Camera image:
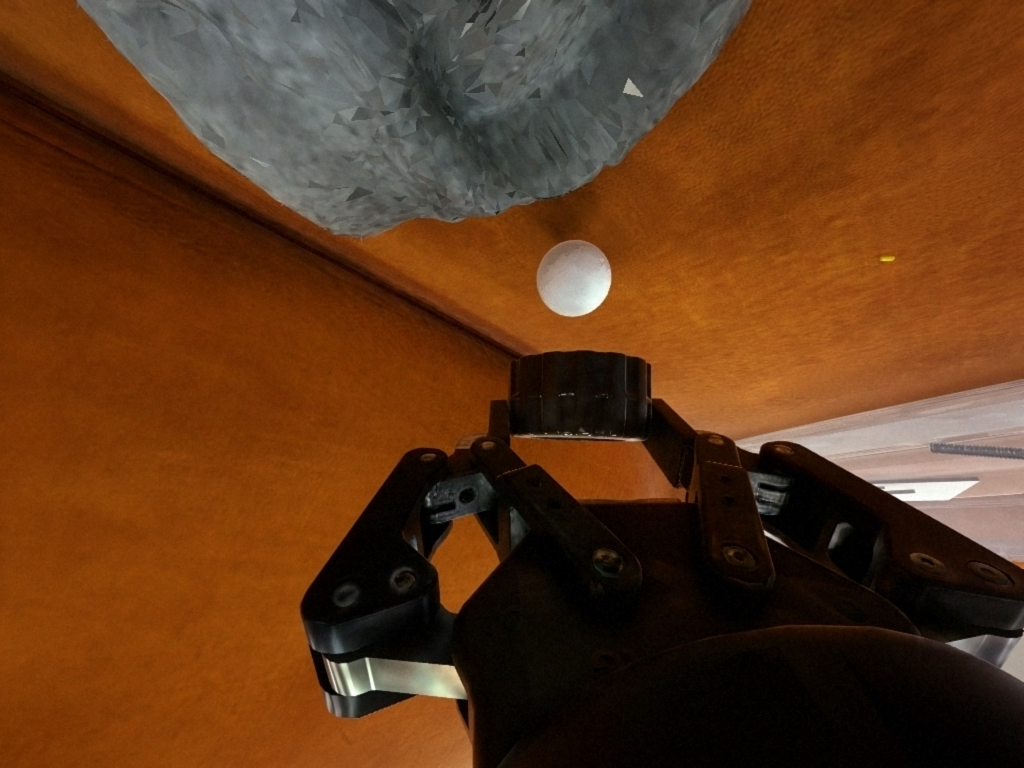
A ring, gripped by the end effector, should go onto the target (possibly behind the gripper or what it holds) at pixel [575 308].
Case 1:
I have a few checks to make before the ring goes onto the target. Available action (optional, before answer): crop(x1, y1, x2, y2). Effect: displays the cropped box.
crop(430, 250, 680, 500)
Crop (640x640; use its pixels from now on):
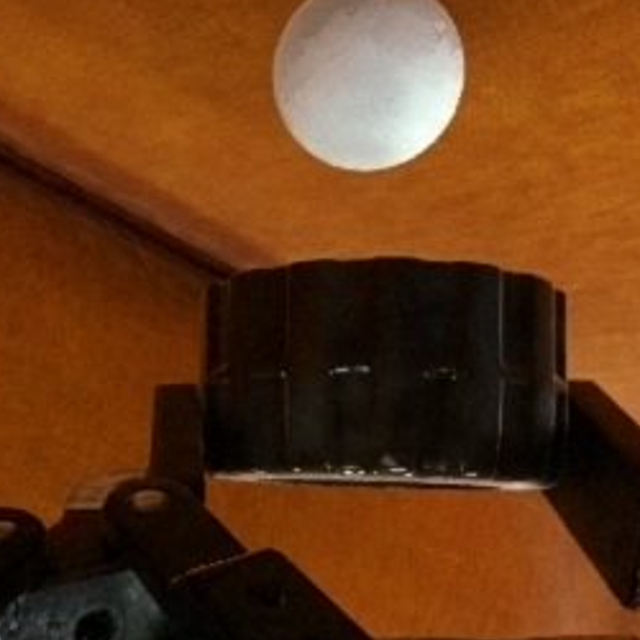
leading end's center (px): [376, 300]
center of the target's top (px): [371, 150]
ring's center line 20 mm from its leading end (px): [376, 415]
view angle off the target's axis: 54°
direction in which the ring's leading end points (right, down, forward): [0.04, -0.98, 0.17]
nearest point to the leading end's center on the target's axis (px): [380, 307]
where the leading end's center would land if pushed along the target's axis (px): [367, 142]

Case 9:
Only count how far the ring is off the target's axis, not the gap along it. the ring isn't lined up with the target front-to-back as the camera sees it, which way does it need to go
back, away from the camera

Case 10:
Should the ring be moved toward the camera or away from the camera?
away from the camera

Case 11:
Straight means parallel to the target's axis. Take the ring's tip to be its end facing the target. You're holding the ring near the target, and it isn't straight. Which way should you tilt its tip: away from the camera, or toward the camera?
away

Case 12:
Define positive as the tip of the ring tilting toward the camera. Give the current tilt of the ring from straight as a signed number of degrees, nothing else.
15

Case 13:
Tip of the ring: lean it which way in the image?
Left
